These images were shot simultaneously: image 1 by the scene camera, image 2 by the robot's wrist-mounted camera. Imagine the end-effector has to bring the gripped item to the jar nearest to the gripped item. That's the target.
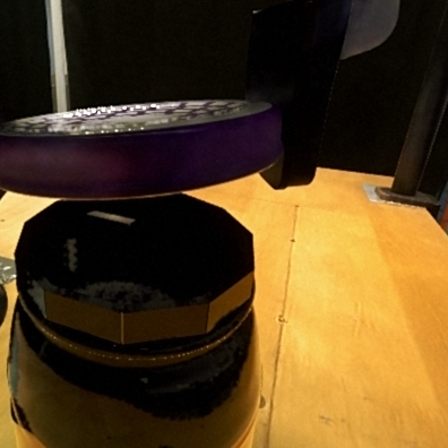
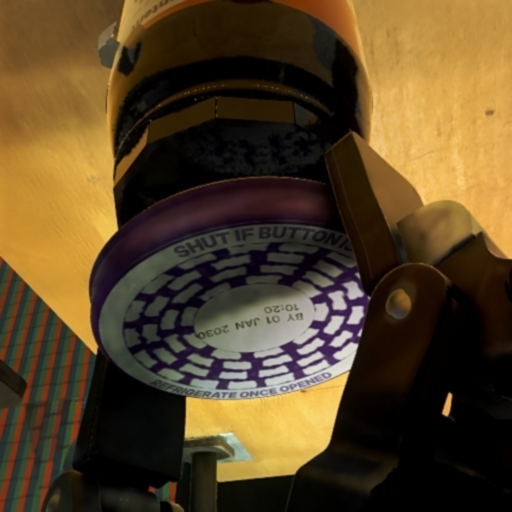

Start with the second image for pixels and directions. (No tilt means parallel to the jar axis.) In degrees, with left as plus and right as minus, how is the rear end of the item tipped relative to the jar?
-5°

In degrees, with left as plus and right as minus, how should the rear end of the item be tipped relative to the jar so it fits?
+5°

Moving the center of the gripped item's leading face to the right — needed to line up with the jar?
no

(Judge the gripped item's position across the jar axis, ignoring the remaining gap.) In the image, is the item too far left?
No

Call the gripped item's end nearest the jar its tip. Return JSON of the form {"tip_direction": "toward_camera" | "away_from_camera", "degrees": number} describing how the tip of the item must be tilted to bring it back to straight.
{"tip_direction": "toward_camera", "degrees": 2}

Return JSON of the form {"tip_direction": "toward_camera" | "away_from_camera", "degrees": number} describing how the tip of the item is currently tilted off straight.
{"tip_direction": "away_from_camera", "degrees": 2}

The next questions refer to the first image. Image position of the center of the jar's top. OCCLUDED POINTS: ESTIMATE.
[134, 227]

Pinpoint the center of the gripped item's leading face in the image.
[130, 151]

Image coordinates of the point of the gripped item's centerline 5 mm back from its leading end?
[128, 130]

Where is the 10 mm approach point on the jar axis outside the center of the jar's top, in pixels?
[134, 192]

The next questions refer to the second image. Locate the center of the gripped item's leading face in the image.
[250, 291]

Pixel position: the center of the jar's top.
[242, 219]

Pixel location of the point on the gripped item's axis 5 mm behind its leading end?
[253, 311]

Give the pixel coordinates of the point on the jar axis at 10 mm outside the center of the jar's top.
[242, 253]

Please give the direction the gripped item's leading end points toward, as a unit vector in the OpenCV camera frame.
[-0.11, -0.76, 0.64]

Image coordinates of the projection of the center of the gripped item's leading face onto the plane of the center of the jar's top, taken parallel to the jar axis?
[249, 219]

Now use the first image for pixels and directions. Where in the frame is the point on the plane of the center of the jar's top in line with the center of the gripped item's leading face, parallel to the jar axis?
[129, 225]
